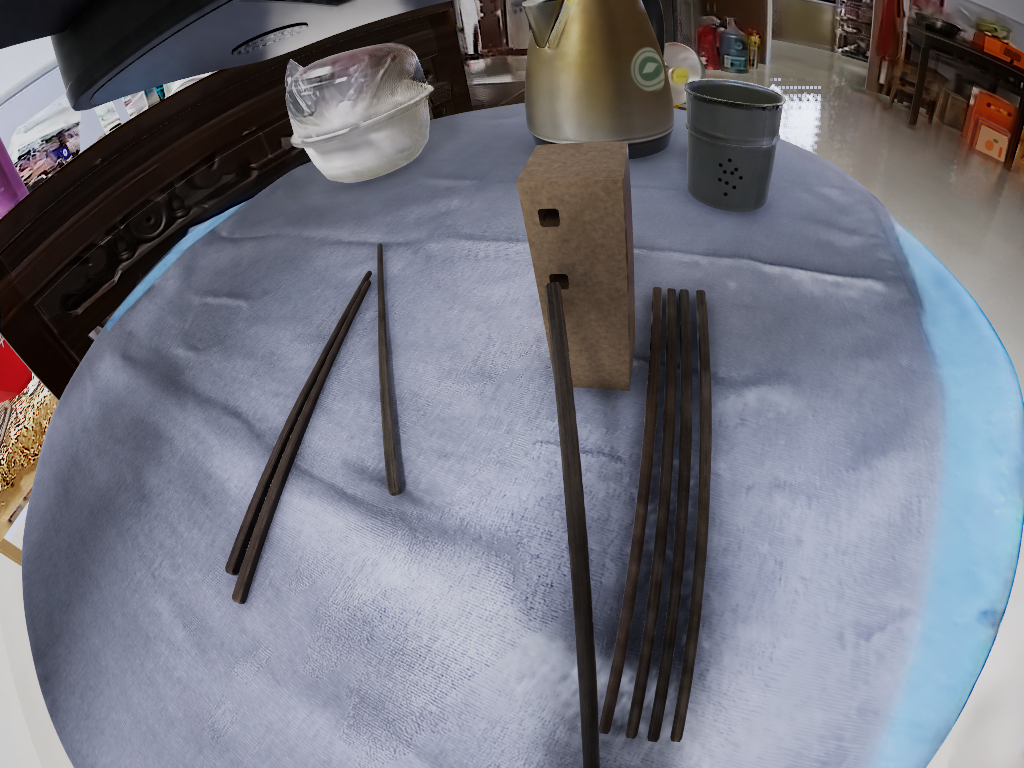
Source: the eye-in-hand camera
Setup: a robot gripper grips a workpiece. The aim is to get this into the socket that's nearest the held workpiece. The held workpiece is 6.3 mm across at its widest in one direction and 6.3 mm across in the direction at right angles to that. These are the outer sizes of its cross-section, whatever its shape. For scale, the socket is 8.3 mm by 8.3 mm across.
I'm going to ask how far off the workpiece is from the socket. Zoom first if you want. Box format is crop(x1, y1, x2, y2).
crop(480, 220, 620, 360)
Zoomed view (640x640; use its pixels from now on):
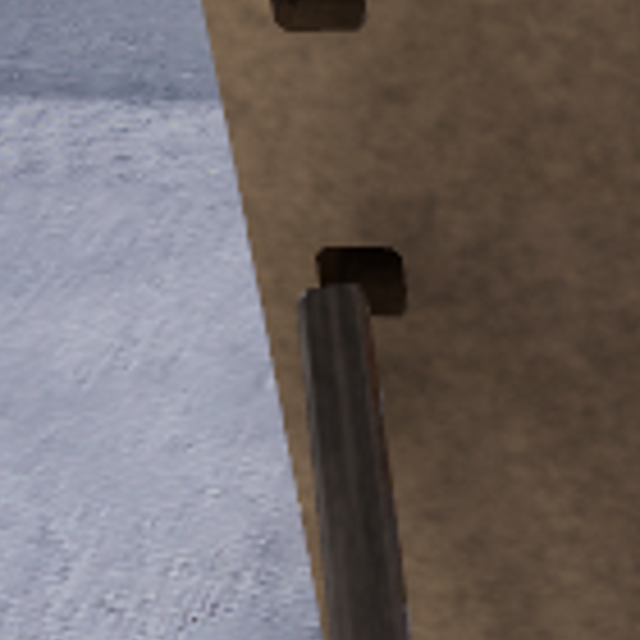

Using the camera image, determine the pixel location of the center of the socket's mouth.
(362, 282)

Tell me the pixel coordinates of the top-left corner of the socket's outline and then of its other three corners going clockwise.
(313, 246), (400, 247), (410, 317), (325, 316)

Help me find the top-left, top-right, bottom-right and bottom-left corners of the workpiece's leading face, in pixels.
(295, 282), (361, 272), (368, 312), (304, 322)

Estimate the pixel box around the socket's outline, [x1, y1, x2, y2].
[313, 246, 410, 317]

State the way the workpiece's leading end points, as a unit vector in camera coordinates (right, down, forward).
[-0.04, -0.89, 0.45]

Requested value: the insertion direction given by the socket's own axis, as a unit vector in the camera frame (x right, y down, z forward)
[0.24, -0.75, 0.61]

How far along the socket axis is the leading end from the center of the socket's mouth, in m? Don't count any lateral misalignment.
0.013 m

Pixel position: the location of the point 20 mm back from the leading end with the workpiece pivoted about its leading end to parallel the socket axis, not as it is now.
(288, 447)

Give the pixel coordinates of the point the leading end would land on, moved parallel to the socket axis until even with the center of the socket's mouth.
(357, 211)

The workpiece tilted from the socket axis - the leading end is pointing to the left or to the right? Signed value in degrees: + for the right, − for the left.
-18

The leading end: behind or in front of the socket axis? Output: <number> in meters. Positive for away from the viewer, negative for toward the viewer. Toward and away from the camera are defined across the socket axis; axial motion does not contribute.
-0.008

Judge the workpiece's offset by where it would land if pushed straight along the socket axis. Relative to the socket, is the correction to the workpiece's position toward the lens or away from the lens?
Away from the lens

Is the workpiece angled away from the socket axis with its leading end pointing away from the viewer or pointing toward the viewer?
Toward

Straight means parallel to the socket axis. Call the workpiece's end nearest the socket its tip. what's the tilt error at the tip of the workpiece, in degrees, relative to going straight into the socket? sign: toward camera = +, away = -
+10°

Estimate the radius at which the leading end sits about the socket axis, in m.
0.008
